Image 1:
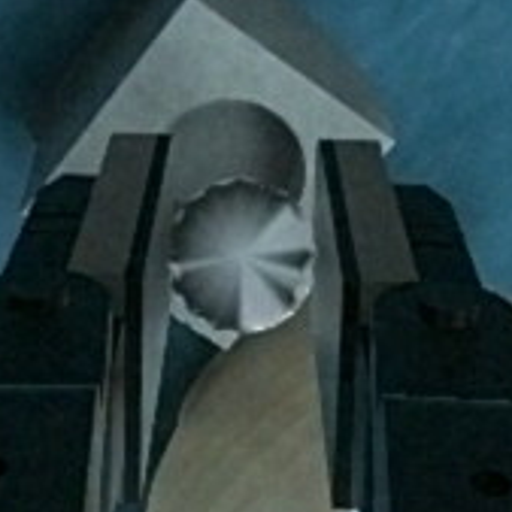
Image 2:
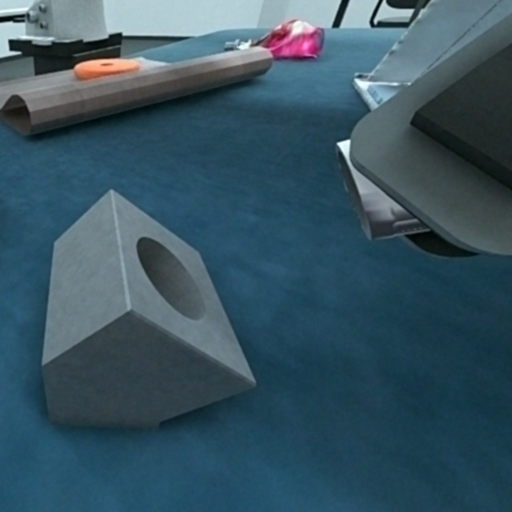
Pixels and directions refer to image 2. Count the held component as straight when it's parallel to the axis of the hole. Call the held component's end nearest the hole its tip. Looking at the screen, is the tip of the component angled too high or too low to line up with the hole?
Too high
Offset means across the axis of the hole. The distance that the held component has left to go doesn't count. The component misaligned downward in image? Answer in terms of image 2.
Yes
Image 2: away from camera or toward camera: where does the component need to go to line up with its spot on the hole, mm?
away from camera, 1 mm
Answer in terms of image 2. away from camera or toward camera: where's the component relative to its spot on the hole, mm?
toward camera, 1 mm
